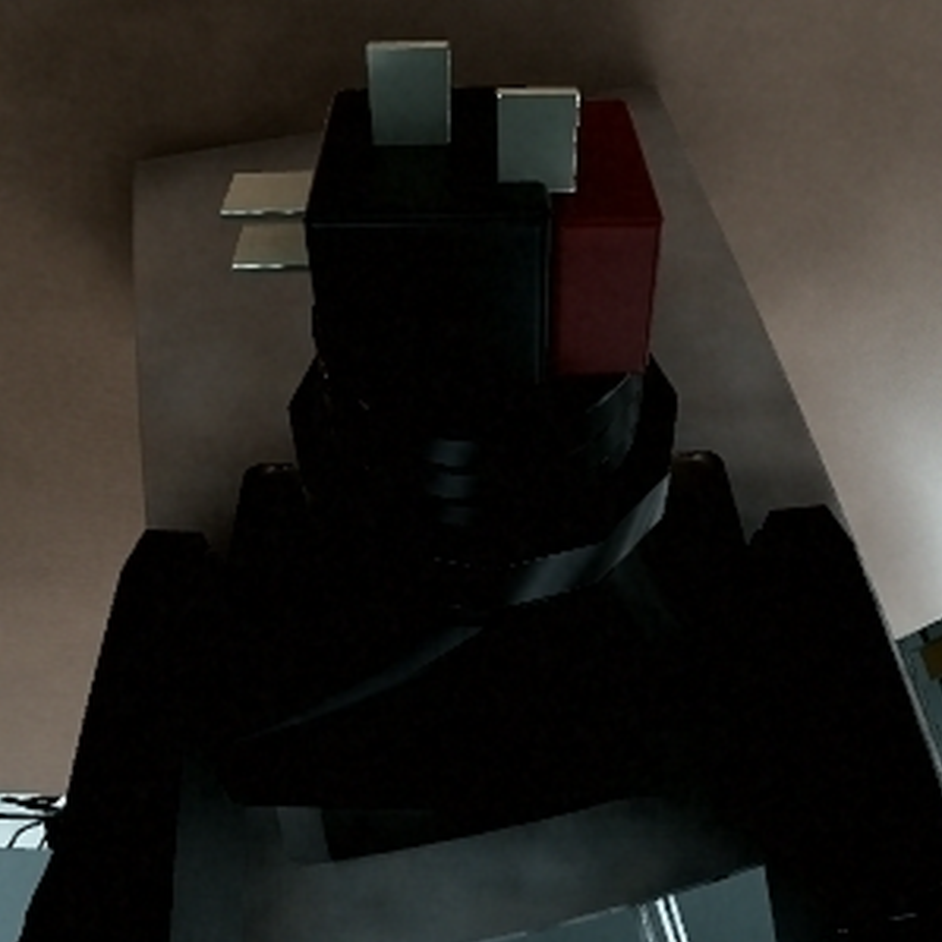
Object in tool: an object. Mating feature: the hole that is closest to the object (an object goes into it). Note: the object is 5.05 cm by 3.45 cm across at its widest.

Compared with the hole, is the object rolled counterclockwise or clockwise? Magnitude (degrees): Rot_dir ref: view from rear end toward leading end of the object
11 degrees clockwise

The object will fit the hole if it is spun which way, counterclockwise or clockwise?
counterclockwise

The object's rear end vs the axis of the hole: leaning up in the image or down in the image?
up

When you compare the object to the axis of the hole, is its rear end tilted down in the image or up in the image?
up

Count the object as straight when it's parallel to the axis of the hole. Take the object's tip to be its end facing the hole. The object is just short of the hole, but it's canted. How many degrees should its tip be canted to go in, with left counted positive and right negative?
+3°
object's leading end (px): (491, 654)
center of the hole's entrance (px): (490, 667)
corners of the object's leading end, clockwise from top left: (262, 525), (706, 511), (771, 785), (225, 807)
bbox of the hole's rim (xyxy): [235, 475, 761, 868]

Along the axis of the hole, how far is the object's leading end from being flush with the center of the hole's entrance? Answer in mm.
Hard to tell from nearly end-on: about 7 to 19 mm. A look from the side would settle it.
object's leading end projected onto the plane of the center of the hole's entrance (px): (489, 671)
